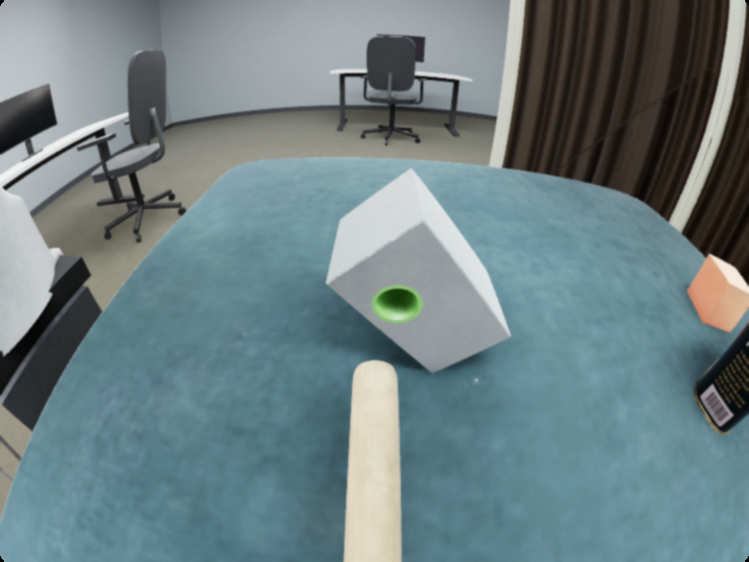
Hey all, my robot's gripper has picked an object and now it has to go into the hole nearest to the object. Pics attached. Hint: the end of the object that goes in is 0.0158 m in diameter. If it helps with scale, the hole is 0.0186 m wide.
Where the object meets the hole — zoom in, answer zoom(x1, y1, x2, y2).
zoom(280, 250, 580, 550)
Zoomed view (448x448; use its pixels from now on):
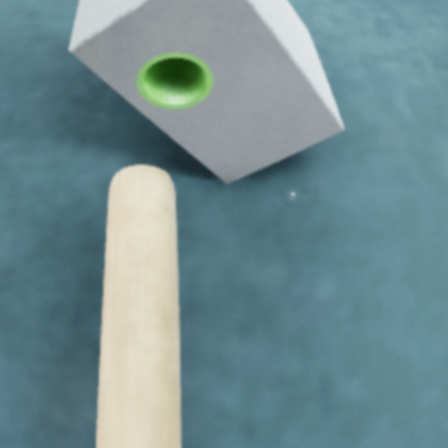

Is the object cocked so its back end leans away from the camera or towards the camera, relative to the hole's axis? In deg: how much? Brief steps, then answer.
If it were straight, the object would be seen about 55° from end-on
It's seen about 54° from end-on
Its back end leans 55 - 54 = 1° towards the camera, so its leading end points away from the camera
=> towards, 1 degree

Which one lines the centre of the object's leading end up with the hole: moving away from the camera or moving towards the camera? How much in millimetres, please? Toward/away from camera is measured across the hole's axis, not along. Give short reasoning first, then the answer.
Leading end at (142, 177), hole at (175, 82)
Gap along the axis ≈ 31.5 mm
Pushed straight in, it lands at (144, 86)
Its miss has a component of 3.1 px away from the camera
Scale that way ≈ 2.53 px/mm
Offset = 3.1 / 2.53 = 1.2 mm
=> towards, 1.2 mm

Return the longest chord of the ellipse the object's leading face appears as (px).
58 px

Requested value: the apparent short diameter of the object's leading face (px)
33 px

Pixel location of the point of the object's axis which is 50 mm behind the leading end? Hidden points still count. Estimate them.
(137, 386)

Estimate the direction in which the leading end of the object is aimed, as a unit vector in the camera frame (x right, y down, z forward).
[0.02, -0.62, 0.78]

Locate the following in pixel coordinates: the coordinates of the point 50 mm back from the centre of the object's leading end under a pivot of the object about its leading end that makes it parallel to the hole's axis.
(137, 387)
